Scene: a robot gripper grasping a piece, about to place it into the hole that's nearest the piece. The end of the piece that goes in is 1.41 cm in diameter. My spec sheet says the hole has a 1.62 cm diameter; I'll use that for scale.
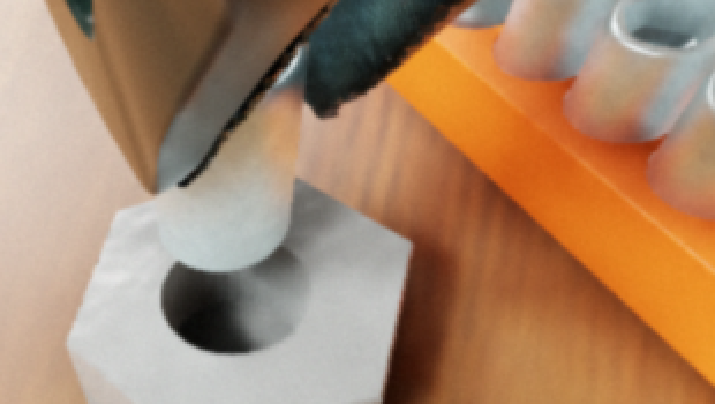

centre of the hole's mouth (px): [234, 292]
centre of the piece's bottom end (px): [222, 223]
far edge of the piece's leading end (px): [222, 174]
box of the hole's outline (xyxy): [160, 235, 311, 353]
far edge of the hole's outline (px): [233, 235]
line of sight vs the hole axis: 37 degrees
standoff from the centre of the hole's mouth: 0.47 cm
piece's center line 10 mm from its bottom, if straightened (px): [221, 151]
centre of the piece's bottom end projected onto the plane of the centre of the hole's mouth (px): [223, 251]

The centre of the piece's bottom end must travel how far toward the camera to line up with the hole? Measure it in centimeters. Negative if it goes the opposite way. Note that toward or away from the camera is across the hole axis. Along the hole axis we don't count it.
0.59

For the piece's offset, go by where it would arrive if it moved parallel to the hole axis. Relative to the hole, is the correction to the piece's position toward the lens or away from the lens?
Toward the lens

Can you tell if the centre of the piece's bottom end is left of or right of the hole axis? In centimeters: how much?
left, 0.12 cm

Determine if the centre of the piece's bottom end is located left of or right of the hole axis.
left

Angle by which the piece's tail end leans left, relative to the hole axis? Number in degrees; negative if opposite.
-1
